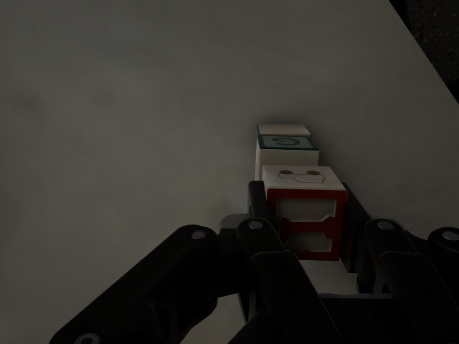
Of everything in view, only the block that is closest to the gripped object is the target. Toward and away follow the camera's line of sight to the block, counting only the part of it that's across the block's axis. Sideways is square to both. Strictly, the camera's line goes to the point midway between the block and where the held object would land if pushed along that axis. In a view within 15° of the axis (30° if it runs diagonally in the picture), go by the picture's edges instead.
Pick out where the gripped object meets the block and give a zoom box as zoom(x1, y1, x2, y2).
zoom(210, 130, 330, 250)
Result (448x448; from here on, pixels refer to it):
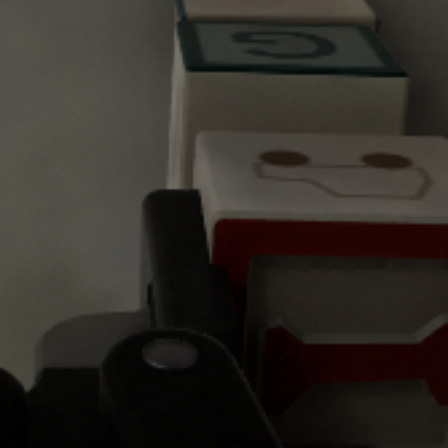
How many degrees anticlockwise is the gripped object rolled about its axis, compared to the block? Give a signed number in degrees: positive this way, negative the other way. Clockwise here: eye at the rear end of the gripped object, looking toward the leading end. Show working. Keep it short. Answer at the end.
Across its leading end, its midline runs from (189, 245) to (436, 251)
Matched to the block, that would run from (189, 245) to (436, 252)
So it's rolled about 0°
Final answer: 0
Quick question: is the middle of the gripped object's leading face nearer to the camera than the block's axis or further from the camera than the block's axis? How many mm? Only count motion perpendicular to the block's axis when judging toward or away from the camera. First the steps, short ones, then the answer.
Leading end at (313, 248), block at (290, 177)
Gap along the axis ≈ 22.1 mm
Pushed straight on, it lands at (291, 189)
Its miss has a component of 12.0 px further from the camera
Scale that way ≈ 6.92 px/mm
Offset = 12.0 / 6.92 = 1.7 mm
Final answer: 1.7 mm further
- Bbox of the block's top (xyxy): [173, 66, 412, 283]
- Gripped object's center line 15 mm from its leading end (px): (331, 298)
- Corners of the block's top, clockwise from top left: (183, 66), (412, 72), (391, 283), (173, 276)
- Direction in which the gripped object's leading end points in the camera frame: [0.02, -0.32, 0.95]
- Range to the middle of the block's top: 20.3 cm
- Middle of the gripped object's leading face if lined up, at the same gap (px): (311, 235)
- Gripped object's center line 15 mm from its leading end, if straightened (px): (330, 297)
